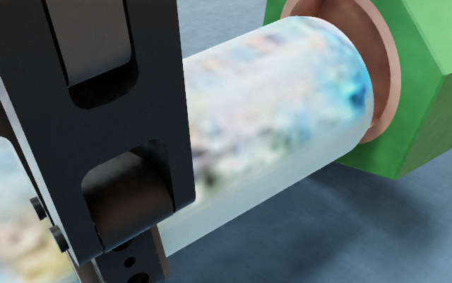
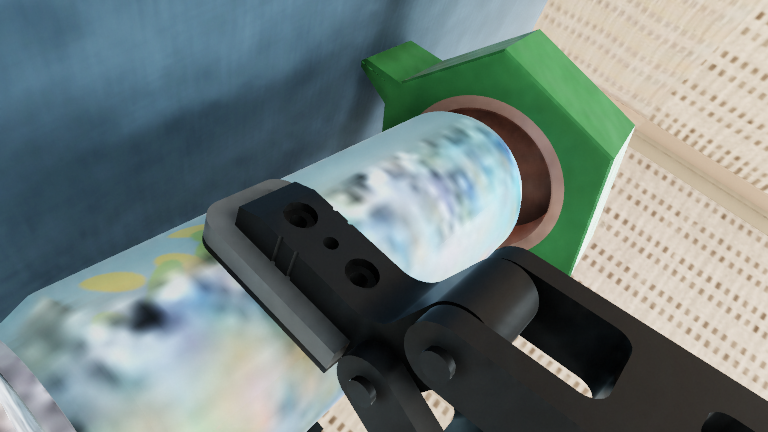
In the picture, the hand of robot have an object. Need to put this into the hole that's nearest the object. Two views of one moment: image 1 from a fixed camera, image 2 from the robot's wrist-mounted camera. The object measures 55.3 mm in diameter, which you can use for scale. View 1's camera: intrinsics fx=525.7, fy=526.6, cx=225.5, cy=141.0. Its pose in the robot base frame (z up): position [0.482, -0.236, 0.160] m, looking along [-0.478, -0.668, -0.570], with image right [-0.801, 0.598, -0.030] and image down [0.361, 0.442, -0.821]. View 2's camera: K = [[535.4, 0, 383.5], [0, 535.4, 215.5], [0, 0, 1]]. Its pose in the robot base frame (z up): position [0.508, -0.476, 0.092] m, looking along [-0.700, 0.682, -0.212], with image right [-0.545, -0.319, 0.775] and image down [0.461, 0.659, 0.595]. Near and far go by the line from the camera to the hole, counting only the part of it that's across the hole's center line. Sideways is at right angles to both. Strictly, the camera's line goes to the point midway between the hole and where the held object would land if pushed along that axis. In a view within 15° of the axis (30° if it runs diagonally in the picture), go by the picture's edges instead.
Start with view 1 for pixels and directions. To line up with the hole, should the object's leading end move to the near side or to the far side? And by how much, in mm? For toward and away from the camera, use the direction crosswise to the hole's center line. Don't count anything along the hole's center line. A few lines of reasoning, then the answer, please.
View 1: leading end at x=324, y=81, hole at x=331, y=64
View 2: leading end at x=457, y=180, hole at x=476, y=180
Let g be the gap along the axis, d the offset away from view 1's camera, and s the offset downward in view 1
s ≈ 5.0 mm
In view 1 it looks 4.9 mm out along the axis: 0.76 g + 0.65 d - 0.01 s = 4.9
In view 2 it looks 4.6 mm out along the axis: 0.56 g - 0.55 d + 0.62 s = 4.6
Solving: g = 4.7 mm, d = 2.1 mm
Answer: 2.1 mm to the near side
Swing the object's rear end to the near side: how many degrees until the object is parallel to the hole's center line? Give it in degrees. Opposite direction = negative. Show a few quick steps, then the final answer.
If it were straight, the object would be seen about 51° from end-on
It's seen about 54° from end-on
Its rear end leans 54 - 51 = 3° to the far side, so its leading end points to the near side
Answer: 3
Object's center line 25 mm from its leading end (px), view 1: x=272, y=106
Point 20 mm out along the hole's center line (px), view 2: x=452, y=203
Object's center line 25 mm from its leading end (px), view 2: x=421, y=205
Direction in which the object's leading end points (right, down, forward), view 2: [0.59, -0.38, 0.71]
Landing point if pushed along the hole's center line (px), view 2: x=463, y=175
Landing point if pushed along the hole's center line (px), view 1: x=333, y=77
